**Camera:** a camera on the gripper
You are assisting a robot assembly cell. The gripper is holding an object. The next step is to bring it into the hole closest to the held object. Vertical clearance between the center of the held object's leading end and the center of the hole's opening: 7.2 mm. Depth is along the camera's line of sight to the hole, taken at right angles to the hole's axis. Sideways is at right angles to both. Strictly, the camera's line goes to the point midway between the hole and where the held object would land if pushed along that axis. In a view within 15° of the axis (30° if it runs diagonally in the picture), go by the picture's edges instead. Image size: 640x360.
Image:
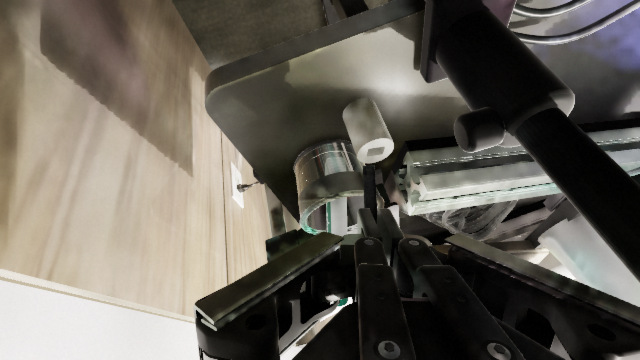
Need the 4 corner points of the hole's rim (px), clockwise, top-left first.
x=368, y=148, x=385, y=146, x=382, y=154, x=366, y=156
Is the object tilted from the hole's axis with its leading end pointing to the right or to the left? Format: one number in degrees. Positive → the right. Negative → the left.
15.5
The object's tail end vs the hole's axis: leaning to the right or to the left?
left
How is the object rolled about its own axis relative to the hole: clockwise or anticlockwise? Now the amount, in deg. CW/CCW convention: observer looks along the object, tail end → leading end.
Hard to tell from this view: probably between 9.0 degrees anticlockwise and 44.0 degrees anticlockwise. A closer look or another angle would help.
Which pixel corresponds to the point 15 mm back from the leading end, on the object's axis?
x=369, y=188
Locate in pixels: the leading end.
x=368, y=166
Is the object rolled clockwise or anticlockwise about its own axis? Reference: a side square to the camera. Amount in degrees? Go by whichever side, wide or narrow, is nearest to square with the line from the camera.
Can't tell exactly from this view: somewhere between 2.0 degrees clockwise and 33.0 degrees anticlockwise. I'd look again from closer, or from another side.
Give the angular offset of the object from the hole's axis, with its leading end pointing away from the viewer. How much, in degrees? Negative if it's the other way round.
-2.4
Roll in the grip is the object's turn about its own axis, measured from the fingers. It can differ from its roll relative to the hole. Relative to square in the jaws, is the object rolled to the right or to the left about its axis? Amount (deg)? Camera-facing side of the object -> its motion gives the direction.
Can't tell exactly from this view: probably between 39.0 degrees left and 4.0 degrees left. I'd look again from closer, or from another side.
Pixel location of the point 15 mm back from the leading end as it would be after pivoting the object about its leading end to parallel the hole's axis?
x=376, y=186
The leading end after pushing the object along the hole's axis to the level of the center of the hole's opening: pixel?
x=365, y=157
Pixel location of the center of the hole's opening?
x=375, y=151
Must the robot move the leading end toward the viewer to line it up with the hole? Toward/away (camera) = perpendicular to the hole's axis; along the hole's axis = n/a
yes
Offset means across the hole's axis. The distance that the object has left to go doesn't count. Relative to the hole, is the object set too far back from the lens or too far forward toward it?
Too far back from the lens, 2 mm.
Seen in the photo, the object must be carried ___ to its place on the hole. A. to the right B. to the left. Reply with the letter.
A
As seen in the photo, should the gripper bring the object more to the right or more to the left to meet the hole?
It should bring it more to the right.
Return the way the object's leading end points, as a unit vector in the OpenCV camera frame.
[0.03, -0.90, 0.44]
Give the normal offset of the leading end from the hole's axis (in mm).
8 mm
